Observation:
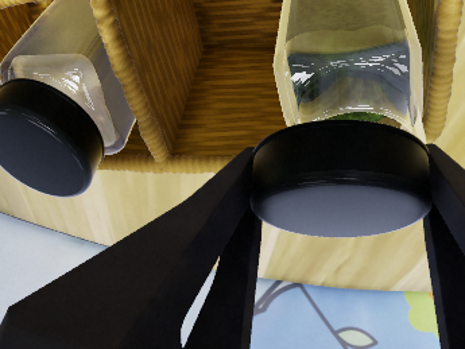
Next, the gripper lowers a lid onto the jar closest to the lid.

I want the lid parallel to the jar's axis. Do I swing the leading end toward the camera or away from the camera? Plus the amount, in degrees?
Away, 15°

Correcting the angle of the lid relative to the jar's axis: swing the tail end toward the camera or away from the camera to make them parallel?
Toward

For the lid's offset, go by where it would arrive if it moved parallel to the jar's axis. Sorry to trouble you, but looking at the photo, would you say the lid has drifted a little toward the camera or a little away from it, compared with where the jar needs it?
toward

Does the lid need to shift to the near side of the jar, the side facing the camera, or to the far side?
far
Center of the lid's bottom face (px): (341, 163)
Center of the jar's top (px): (356, 158)
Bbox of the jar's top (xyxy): [285, 106, 426, 198]
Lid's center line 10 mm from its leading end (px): (341, 201)
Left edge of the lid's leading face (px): (253, 164)
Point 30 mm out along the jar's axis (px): (362, 259)
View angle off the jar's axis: 50°
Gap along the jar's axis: 6 mm
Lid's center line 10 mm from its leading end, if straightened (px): (342, 196)
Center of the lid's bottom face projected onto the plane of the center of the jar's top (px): (340, 145)
